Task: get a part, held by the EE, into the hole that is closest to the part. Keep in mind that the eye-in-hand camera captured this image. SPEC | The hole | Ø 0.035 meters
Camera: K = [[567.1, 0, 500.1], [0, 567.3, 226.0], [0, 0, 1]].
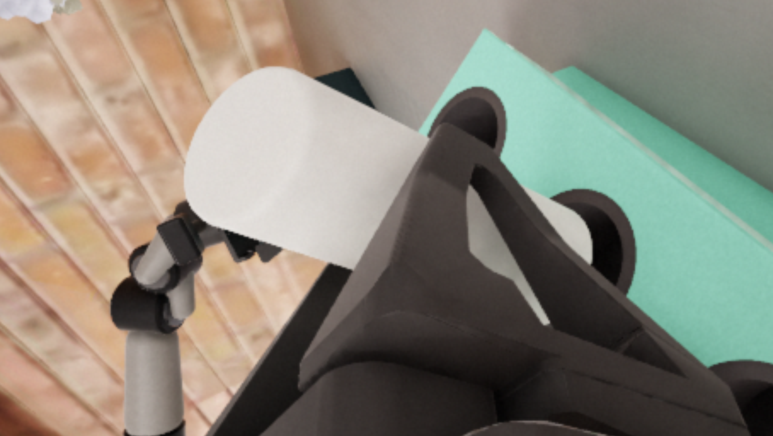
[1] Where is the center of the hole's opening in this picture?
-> (568, 260)
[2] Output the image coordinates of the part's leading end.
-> (547, 266)
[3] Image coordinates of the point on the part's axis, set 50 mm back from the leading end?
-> (392, 203)
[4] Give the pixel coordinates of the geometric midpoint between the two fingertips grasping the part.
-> (421, 184)
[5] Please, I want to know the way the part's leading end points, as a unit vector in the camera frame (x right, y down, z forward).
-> [0.76, 0.33, 0.57]
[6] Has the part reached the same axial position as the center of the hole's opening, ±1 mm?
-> no
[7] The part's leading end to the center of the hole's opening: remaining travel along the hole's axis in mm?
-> 9.0 mm
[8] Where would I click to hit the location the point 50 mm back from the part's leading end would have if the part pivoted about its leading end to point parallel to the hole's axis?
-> (407, 228)
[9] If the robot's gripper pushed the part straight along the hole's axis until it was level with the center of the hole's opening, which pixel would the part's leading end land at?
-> (566, 272)
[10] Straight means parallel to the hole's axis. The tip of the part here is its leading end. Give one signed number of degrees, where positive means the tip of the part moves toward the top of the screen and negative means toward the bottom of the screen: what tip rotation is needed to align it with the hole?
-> 5
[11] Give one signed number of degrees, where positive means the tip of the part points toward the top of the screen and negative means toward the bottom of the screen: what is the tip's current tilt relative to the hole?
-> -5
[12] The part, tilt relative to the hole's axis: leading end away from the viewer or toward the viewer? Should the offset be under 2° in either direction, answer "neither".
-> toward
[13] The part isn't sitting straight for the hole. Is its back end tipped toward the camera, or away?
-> Away
